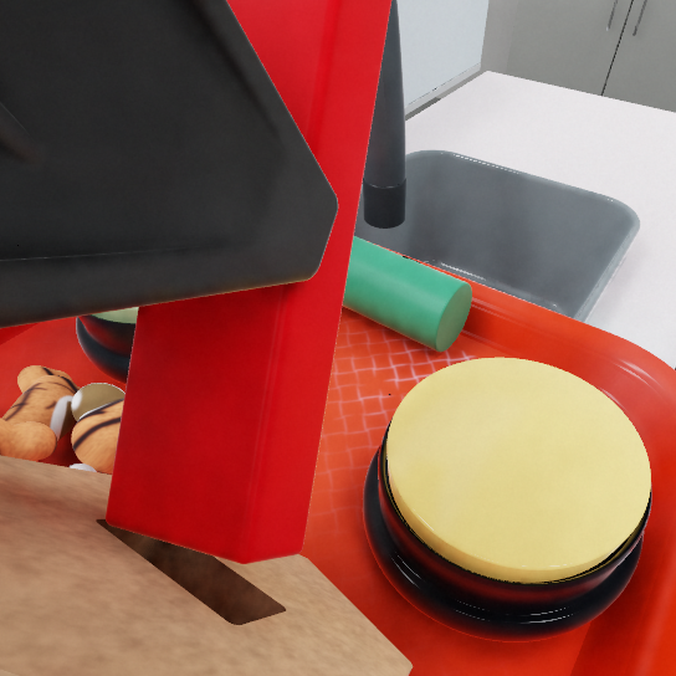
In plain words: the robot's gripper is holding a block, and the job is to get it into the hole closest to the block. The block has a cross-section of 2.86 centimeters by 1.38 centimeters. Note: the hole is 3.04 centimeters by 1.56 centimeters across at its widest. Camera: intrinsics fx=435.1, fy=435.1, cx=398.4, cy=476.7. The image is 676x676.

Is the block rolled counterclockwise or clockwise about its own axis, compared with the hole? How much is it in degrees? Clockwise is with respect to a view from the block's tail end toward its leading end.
Clockwise, 6 degrees
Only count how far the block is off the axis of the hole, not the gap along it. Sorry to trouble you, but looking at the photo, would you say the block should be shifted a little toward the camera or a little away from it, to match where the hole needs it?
away
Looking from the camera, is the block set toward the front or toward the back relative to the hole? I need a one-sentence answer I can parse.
It is set toward the front.
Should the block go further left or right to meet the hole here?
right
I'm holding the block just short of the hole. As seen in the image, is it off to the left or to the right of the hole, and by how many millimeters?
To the left, 0.7 mm
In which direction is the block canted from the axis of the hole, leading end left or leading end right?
Right
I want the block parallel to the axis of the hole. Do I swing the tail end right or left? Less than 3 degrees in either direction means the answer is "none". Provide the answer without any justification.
Right
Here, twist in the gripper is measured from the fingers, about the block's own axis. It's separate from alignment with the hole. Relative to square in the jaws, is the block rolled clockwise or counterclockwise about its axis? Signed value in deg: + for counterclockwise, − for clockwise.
10
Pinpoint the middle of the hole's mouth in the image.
[194, 566]
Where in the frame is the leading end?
[204, 540]
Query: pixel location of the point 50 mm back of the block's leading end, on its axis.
[254, 223]
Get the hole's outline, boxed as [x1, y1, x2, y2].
[91, 518, 289, 627]
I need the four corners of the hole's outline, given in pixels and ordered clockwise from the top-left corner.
[91, 518], [166, 523], [289, 610], [234, 627]
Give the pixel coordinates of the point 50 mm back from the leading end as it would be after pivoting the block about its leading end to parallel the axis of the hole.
[360, 263]
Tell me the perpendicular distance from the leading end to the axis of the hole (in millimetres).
3.4 mm
